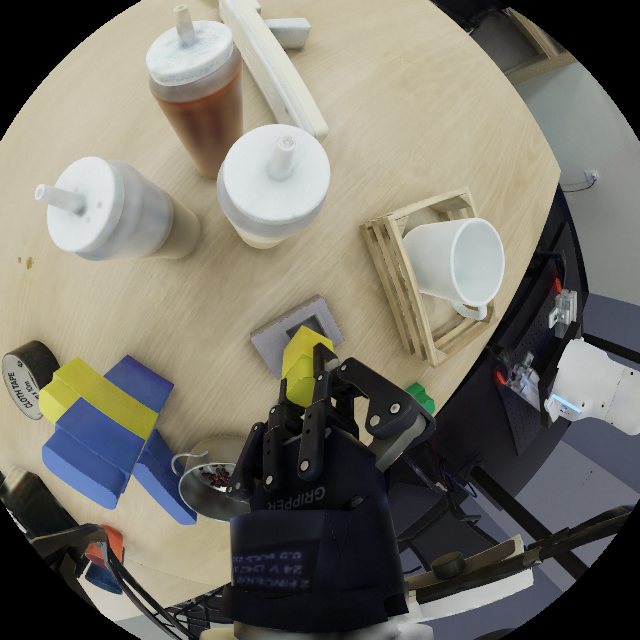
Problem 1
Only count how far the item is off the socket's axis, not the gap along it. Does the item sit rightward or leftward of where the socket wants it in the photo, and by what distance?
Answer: Leftward, 5 mm
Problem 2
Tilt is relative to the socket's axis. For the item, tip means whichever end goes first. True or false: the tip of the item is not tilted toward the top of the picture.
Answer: False
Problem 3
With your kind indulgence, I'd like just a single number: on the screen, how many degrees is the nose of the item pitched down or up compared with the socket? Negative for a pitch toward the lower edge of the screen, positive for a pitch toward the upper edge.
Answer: +16°
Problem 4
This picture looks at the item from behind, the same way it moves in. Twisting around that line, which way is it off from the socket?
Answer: Counterclockwise.
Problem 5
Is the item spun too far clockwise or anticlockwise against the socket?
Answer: anticlockwise
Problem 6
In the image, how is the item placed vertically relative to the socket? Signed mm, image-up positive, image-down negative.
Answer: -2 mm
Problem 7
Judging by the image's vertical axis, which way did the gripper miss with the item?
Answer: Down
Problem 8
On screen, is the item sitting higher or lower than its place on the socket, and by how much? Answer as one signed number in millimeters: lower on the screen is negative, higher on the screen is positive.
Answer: -2 mm
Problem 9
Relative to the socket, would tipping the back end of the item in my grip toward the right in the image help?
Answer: Yes
